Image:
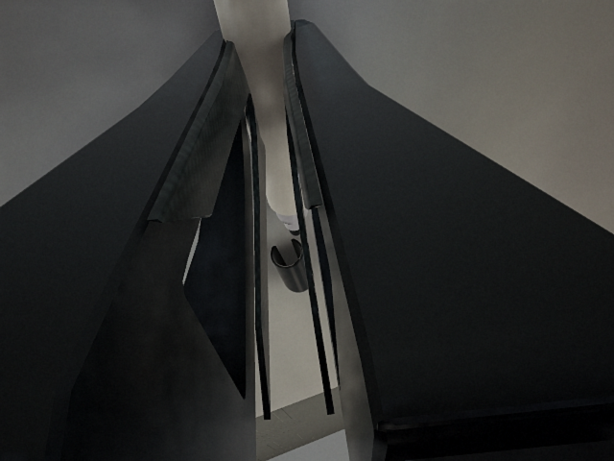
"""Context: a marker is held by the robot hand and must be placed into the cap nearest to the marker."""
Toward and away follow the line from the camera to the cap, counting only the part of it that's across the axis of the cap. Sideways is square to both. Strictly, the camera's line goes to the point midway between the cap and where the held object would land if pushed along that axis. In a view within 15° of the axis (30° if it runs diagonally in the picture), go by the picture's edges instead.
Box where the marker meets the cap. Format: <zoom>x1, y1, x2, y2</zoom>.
<zoom>230, 150, 370, 290</zoom>
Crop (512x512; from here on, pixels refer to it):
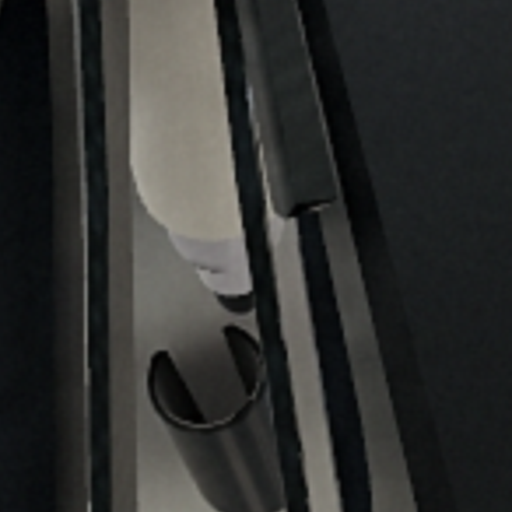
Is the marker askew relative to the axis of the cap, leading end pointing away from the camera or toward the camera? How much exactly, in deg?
away, 2°
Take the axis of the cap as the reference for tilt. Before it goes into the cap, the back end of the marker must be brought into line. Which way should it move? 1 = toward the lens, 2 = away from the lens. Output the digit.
2
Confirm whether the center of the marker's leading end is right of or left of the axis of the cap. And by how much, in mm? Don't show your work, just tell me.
right, 4.8 mm
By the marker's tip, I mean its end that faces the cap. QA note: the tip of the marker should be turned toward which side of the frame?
Right
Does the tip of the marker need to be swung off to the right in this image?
Yes.
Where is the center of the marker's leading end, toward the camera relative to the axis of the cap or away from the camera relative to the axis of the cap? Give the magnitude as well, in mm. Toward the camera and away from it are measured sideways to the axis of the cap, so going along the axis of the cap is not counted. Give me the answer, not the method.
toward, 4.2 mm
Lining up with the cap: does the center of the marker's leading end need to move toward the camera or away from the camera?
away
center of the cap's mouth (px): (206, 373)
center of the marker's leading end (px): (243, 309)
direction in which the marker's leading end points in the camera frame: [0.07, 0.46, 0.88]
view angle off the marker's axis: 28°
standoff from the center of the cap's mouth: 15.1 mm
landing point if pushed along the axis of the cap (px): (277, 391)
